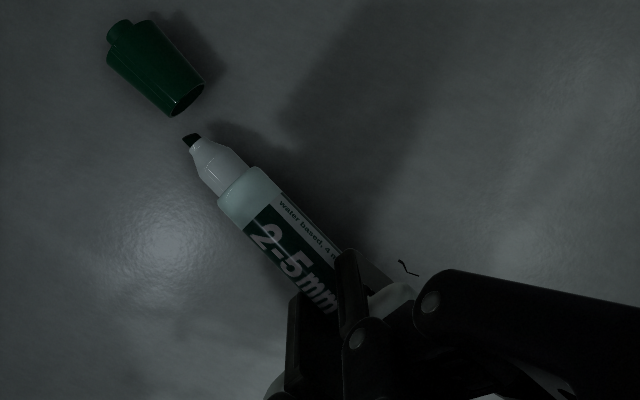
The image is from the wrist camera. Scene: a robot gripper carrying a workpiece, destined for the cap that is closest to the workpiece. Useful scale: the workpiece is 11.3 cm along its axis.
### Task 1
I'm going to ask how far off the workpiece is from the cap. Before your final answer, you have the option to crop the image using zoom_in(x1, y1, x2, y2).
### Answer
zoom_in(90, 60, 260, 230)
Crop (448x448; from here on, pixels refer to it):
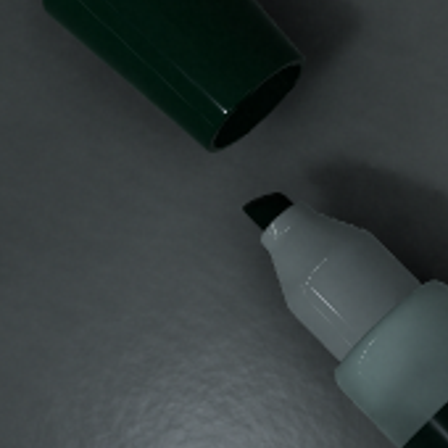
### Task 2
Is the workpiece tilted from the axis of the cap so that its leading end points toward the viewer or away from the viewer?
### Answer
away
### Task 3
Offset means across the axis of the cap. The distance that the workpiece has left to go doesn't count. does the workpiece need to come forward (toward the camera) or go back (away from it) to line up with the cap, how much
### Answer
forward, 3 mm
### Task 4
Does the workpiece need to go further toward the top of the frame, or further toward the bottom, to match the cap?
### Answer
Further toward the top
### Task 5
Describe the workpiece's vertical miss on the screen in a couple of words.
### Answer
Too far down
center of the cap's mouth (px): (258, 106)
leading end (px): (250, 197)
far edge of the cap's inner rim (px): (265, 116)
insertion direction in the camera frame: [-0.70, -0.71, -0.12]
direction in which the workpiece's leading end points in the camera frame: [-0.70, -0.72, -0.04]
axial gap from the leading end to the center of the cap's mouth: 6 mm
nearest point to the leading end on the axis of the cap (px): (297, 146)
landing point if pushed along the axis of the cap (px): (211, 158)
